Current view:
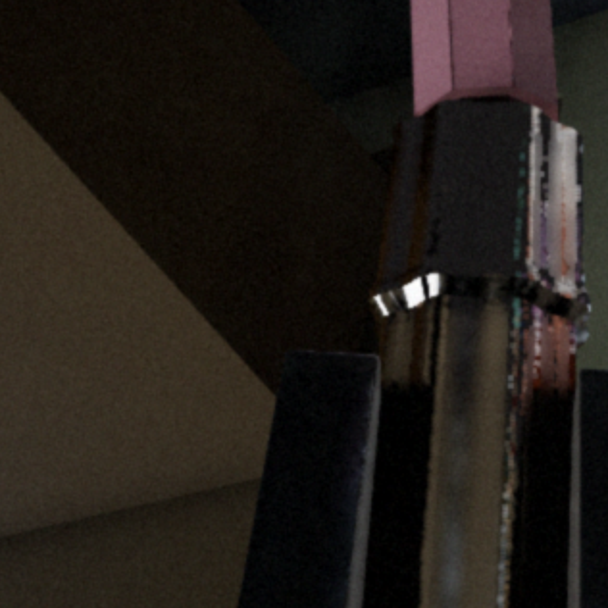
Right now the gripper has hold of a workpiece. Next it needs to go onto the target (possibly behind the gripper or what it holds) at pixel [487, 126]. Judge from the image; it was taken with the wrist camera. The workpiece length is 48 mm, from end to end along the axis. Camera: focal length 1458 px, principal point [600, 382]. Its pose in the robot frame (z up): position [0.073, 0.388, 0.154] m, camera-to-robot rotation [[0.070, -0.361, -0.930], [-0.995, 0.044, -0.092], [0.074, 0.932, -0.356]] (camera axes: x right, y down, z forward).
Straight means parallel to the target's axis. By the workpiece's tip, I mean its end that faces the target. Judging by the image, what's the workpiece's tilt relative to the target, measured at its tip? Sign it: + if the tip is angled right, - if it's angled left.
5°
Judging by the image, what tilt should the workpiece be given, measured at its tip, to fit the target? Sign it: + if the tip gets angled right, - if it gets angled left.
-5°
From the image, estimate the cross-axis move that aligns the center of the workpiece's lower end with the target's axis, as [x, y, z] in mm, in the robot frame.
[-3.8, -0.2, 0.0]
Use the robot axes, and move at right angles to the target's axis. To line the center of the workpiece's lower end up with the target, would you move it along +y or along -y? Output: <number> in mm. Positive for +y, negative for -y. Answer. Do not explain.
-0.2
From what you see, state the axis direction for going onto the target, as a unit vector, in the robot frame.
[0.00, 0.00, -1.00]
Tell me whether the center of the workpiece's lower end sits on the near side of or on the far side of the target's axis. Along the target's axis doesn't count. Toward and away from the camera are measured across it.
Near side
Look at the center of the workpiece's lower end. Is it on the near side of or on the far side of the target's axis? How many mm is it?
Near side, 3.8 mm
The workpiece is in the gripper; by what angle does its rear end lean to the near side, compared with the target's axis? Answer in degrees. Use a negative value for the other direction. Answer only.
1
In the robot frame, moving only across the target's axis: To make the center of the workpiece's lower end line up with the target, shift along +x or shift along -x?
-x
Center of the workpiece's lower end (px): [488, 151]
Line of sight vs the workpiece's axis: 60°
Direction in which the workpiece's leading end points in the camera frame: [0.01, -0.93, 0.37]
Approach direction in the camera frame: [-0.07, -0.93, 0.36]
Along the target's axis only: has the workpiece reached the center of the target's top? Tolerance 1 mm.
No
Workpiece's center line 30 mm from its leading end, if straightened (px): [506, 486]
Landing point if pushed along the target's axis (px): [485, 103]
